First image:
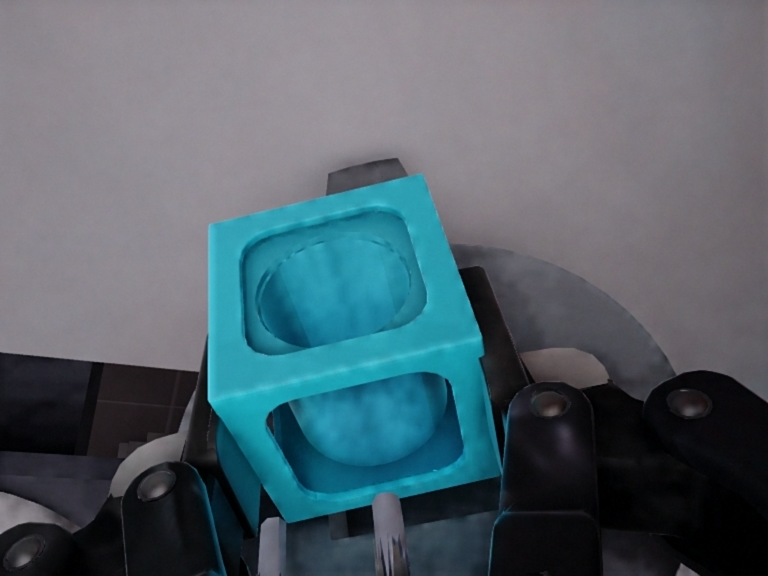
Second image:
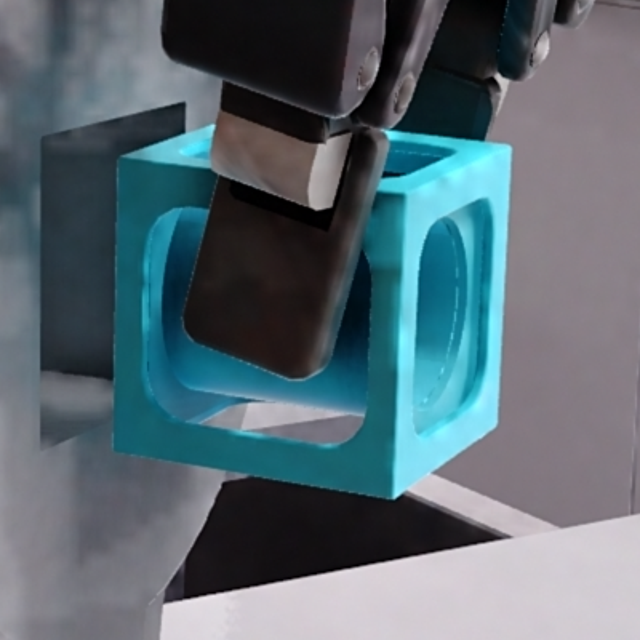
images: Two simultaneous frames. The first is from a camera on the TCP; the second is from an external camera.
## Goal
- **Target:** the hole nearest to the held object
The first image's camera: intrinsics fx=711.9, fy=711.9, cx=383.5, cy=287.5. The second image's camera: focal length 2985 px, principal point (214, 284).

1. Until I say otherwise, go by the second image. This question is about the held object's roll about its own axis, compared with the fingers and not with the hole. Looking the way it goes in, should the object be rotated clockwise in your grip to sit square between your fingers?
Yes
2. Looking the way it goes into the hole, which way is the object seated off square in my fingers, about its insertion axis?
Counterclockwise
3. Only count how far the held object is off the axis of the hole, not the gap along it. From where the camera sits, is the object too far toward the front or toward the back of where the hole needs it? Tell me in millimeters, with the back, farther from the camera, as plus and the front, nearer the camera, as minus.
+9.3 mm
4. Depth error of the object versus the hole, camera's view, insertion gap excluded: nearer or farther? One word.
farther
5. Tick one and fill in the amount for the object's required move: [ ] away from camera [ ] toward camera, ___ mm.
Toward camera, 9.3 mm
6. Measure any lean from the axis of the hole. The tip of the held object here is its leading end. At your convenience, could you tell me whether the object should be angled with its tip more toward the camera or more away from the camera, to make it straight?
Away
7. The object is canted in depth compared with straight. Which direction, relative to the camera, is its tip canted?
Toward the camera
